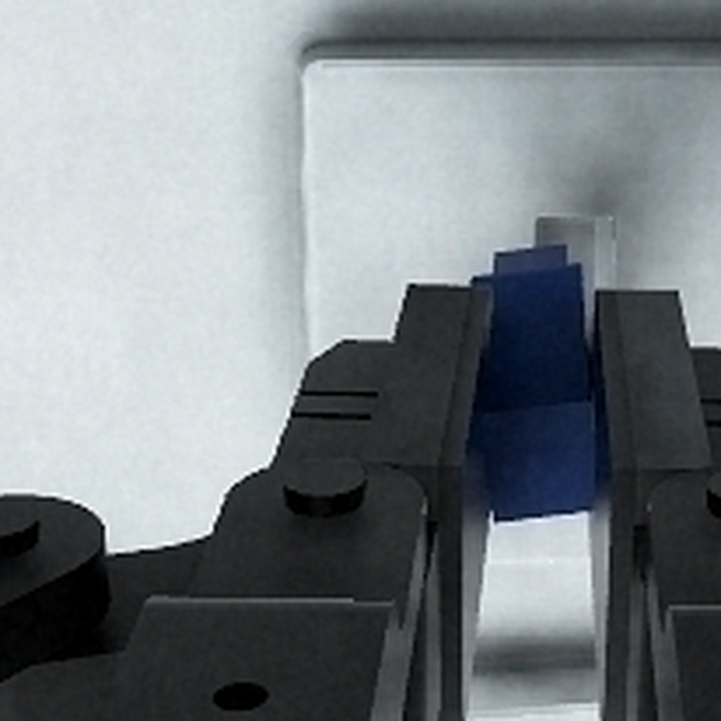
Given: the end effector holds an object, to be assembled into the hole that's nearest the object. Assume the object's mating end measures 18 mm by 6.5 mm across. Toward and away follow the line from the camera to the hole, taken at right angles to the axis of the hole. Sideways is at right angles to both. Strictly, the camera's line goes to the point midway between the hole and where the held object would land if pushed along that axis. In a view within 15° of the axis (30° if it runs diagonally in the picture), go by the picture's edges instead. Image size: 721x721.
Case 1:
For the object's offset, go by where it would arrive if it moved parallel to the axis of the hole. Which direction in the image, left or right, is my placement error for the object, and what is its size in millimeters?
Left, 3.5 mm

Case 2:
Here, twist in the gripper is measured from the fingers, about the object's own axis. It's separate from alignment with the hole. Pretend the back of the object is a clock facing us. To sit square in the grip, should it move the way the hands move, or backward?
It should move the way the hands move, 9°.

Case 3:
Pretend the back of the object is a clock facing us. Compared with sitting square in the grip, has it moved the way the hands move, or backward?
It has moved backward, 9°.

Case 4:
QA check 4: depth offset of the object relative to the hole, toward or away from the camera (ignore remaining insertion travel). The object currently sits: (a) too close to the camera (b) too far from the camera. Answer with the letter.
a

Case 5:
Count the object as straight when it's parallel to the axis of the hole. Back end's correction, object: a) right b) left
a

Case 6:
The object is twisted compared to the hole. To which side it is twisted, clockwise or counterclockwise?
Counterclockwise

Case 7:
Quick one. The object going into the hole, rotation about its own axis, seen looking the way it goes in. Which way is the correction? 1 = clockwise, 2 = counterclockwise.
1

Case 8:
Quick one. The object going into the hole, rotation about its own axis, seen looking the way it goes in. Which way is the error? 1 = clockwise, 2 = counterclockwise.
2
